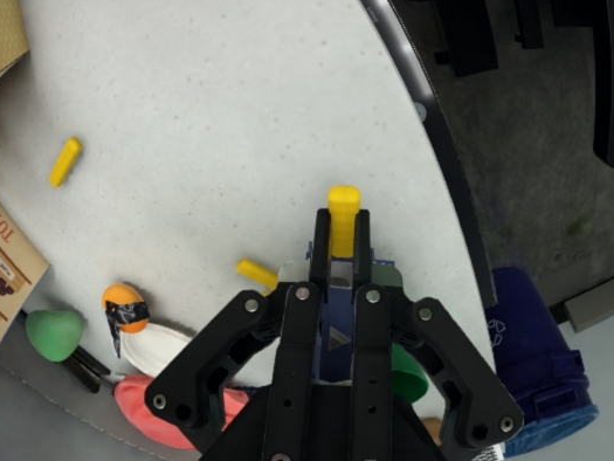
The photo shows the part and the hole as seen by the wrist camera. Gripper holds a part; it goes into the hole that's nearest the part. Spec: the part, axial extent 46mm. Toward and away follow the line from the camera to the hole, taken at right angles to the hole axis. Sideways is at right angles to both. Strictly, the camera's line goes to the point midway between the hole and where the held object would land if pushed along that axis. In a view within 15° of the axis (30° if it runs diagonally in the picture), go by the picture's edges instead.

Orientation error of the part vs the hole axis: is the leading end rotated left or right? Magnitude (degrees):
11 deg right
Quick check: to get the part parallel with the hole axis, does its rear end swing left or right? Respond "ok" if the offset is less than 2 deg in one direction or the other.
right
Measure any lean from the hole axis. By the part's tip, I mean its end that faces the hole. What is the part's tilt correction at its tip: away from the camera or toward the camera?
The tip needs 10° away from the camera.
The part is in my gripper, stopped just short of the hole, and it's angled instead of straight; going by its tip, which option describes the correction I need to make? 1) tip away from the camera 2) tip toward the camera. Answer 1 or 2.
1
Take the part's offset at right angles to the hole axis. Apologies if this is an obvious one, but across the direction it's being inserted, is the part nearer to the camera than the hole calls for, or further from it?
further
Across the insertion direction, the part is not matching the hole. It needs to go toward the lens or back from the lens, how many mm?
Toward the lens, 10.5 mm.
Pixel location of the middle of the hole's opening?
[341, 274]
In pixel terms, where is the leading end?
[343, 252]
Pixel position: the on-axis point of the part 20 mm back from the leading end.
[343, 228]
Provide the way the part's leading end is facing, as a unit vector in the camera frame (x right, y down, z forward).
[0.02, 0.55, 0.84]
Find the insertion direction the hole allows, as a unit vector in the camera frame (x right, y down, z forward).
[-0.09, 0.34, 0.94]
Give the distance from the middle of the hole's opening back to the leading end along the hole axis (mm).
3.7
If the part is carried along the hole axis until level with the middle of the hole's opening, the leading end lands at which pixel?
[342, 254]
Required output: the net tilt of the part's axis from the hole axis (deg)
15
